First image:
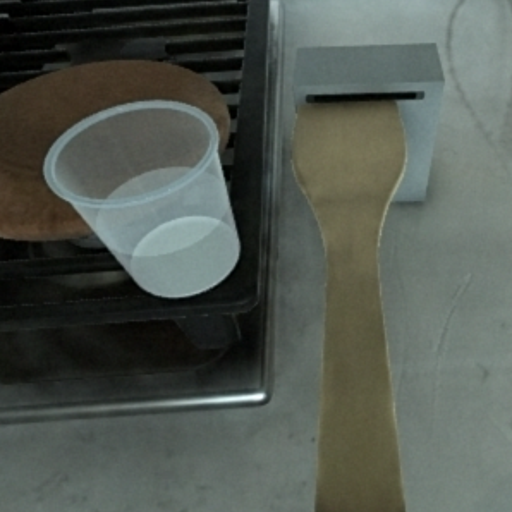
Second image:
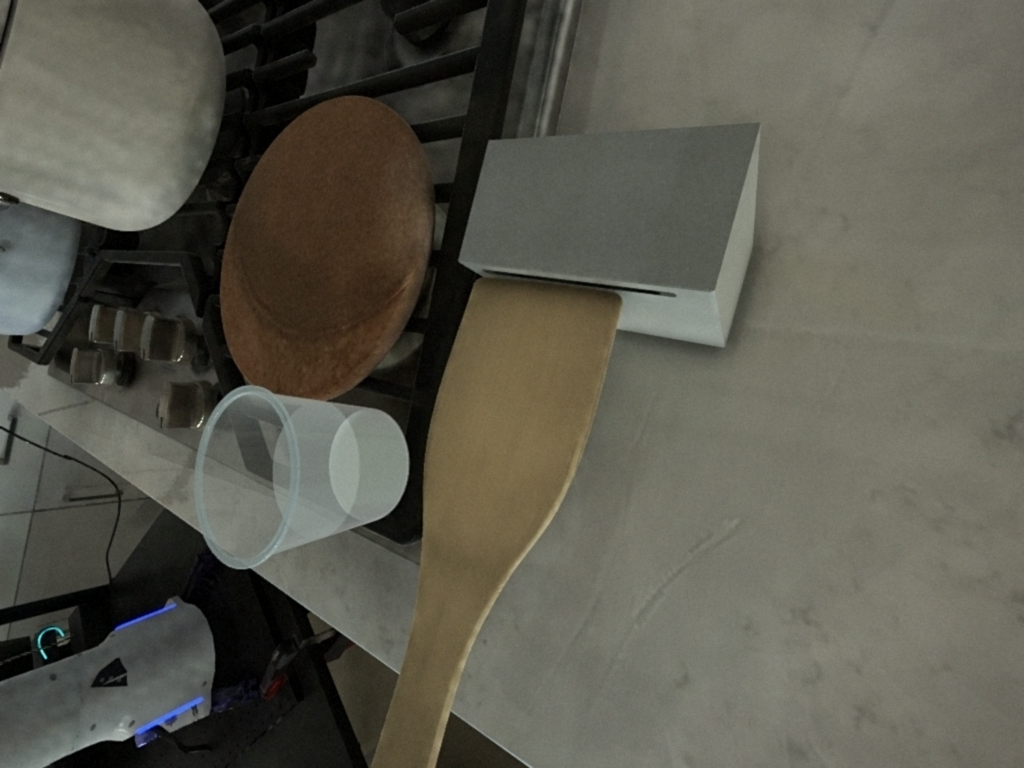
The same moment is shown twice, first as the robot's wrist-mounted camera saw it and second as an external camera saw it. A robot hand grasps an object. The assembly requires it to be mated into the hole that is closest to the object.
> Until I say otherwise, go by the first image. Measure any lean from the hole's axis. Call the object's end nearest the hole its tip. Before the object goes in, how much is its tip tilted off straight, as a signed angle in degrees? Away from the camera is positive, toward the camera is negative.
+4.3°
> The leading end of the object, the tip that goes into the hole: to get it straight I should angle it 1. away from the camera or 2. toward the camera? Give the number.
2
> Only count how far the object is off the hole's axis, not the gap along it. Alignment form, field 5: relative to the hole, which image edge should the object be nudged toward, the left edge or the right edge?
Right edge
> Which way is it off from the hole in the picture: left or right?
Left
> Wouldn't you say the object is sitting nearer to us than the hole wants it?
No
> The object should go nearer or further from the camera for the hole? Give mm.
Nearer, 2.9 mm.
